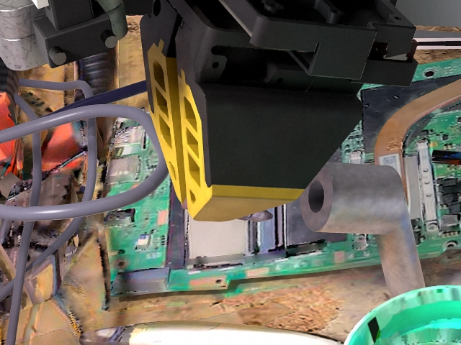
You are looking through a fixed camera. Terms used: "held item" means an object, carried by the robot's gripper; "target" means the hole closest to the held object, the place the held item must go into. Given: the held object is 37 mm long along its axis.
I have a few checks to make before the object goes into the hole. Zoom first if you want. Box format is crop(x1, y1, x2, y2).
crop(230, 150, 360, 280)
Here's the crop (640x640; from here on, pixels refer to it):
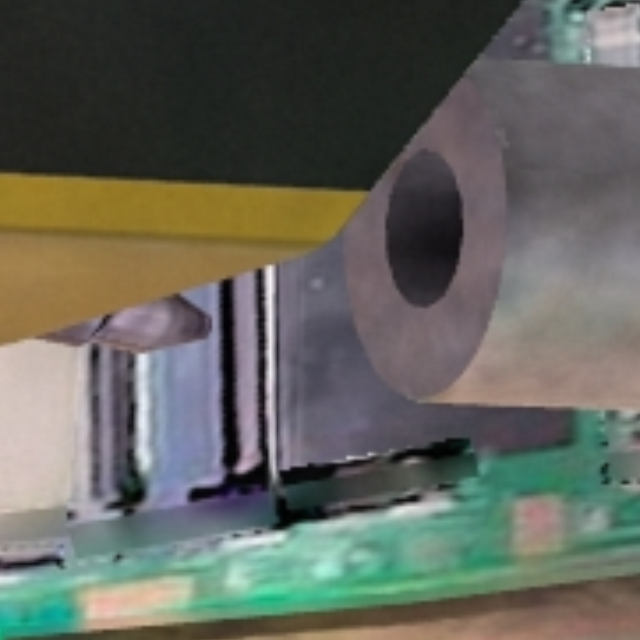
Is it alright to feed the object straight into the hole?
Not yet. Swing the object's rear end 7° toward the bottom of the picture and 7° to the far side, pivoting on its leading end. Shift the object 7.9 mm toward the top of the picture and 4.8 mm to the near side. Then slide it straight in.
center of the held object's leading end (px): [204, 326]
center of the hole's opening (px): [424, 228]
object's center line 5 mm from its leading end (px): [148, 315]
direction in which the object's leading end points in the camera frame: [0.83, 0.17, 0.53]
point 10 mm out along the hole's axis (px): [304, 223]
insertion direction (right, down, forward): [0.90, 0.05, 0.43]
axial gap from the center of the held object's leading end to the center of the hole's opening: 15.4 mm
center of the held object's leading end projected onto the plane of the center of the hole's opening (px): [388, 334]
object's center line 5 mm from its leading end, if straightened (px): [144, 324]
